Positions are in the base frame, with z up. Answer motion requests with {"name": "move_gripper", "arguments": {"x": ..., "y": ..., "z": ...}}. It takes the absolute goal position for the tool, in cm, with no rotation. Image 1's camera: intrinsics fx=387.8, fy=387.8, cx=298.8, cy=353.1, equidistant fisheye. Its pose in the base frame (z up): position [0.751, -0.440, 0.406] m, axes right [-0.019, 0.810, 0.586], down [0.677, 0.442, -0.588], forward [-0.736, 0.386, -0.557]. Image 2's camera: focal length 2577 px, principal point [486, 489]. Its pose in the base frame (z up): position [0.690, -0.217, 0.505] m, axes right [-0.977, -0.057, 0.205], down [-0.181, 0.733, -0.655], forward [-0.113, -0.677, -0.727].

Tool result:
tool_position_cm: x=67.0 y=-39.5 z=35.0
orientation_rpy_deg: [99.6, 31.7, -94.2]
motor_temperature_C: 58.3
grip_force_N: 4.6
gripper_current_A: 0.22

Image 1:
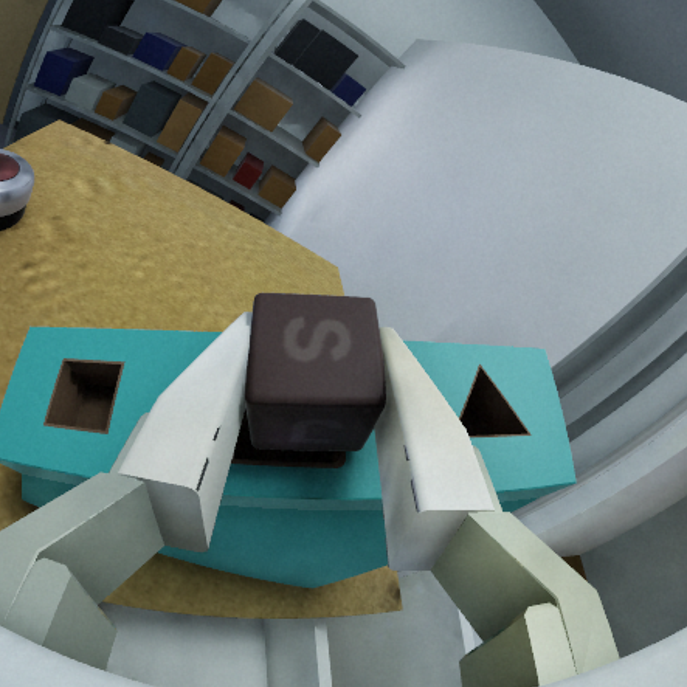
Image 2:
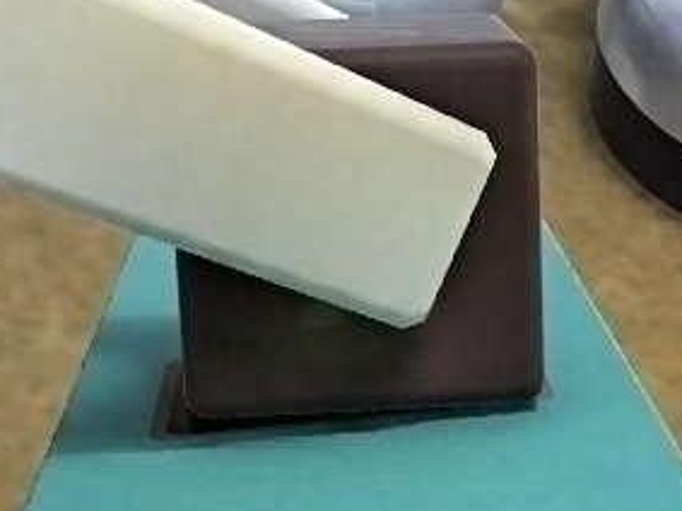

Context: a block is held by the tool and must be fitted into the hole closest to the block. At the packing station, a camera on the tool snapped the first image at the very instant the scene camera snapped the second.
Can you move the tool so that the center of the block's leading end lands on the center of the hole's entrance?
{"name": "move_gripper", "arguments": {"x": 67.1, "y": -40.0, "z": 34.5}}
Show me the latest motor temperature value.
58.3 C
